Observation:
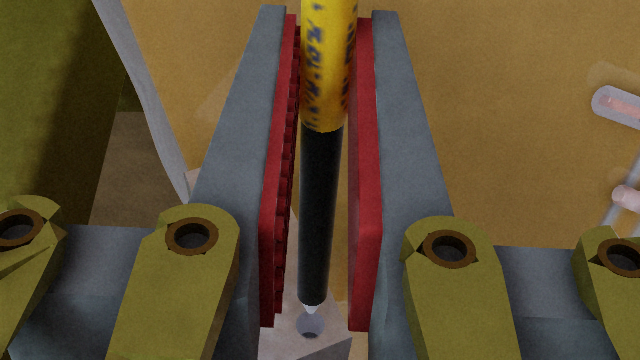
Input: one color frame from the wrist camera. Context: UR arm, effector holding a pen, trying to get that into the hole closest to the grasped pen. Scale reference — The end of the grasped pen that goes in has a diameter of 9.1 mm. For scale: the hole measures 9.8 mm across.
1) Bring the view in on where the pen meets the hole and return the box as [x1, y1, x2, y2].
[240, 240, 360, 360]
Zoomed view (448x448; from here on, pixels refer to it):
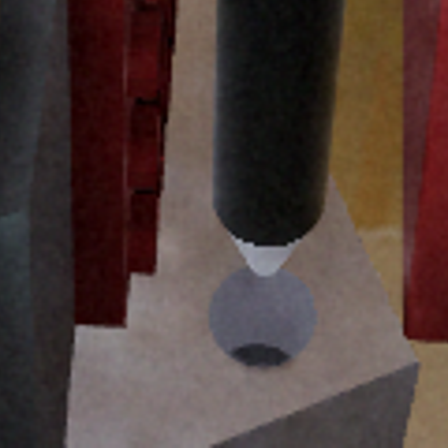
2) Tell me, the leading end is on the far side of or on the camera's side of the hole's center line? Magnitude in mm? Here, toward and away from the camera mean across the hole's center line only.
Camera's side, 3.7 mm
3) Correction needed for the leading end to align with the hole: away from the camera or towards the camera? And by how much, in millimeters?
Away, 3.7 mm
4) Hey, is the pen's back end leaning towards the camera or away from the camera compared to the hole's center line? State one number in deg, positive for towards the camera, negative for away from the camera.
-3.3
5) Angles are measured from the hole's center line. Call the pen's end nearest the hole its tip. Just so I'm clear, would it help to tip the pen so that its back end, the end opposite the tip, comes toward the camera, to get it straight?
Yes
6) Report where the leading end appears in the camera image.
(264, 268)
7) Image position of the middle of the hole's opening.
(262, 315)
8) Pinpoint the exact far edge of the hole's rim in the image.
(265, 264)
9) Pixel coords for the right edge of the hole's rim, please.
(316, 319)
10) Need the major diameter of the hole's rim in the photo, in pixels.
108 px
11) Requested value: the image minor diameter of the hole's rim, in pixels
102 px
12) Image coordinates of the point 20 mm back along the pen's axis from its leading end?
(271, 158)
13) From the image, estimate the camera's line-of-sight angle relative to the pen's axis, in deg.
25.2 degrees
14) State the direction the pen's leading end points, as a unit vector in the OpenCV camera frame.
[-0.04, 0.58, 0.81]
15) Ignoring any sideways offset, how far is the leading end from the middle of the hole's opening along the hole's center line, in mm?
20.6 mm
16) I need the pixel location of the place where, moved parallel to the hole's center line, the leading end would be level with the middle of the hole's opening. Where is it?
(258, 354)
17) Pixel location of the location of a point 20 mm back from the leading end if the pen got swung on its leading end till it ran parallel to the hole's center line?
(271, 171)
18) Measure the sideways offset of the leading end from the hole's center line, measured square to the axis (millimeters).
3.7 mm
